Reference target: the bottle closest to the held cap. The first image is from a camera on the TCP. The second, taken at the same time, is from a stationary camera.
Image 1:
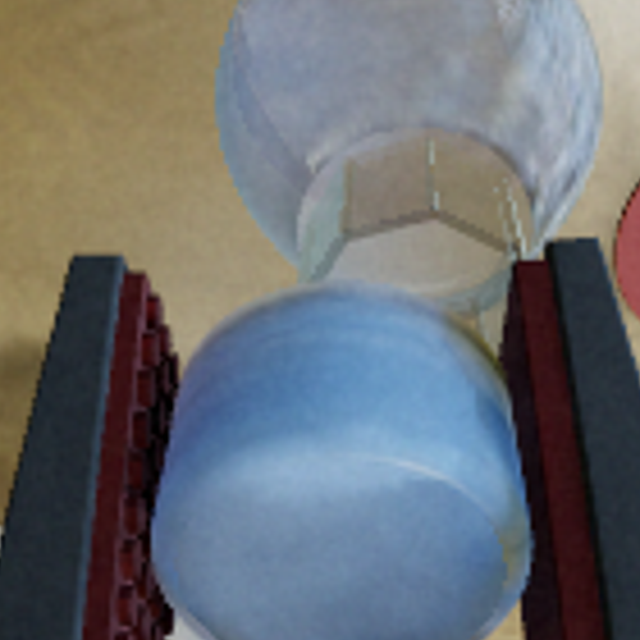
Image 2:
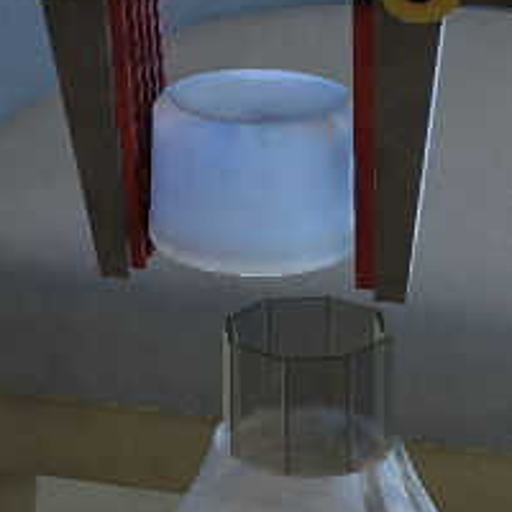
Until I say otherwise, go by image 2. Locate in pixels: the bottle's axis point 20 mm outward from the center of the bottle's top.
(308,203)
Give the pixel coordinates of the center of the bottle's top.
(307,327)
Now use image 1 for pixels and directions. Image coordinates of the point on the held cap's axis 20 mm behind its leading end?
(340,560)
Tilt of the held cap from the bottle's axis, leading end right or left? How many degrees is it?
Left, 1°
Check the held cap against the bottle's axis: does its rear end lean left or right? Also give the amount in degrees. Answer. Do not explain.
Right, 1°
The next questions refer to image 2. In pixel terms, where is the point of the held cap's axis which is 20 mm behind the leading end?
(258,112)
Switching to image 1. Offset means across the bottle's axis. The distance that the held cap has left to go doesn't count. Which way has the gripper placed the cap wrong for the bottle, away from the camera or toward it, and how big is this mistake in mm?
Away from the camera, 1.9 mm.
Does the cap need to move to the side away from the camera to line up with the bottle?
No
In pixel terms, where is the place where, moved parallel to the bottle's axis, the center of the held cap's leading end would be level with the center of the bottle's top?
(347,332)
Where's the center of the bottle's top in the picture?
(418,317)
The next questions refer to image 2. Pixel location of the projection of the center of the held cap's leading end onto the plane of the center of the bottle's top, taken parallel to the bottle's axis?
(255,328)
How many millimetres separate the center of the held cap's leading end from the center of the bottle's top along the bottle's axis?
14.4 mm
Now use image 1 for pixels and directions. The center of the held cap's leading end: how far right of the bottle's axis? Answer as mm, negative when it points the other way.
-7.6
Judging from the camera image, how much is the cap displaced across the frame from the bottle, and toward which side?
7.6 mm toward the left
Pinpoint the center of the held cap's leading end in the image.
(343,414)
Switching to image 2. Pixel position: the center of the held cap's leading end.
(255,239)
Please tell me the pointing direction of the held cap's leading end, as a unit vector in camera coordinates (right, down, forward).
[-0.02, 0.95, 0.30]
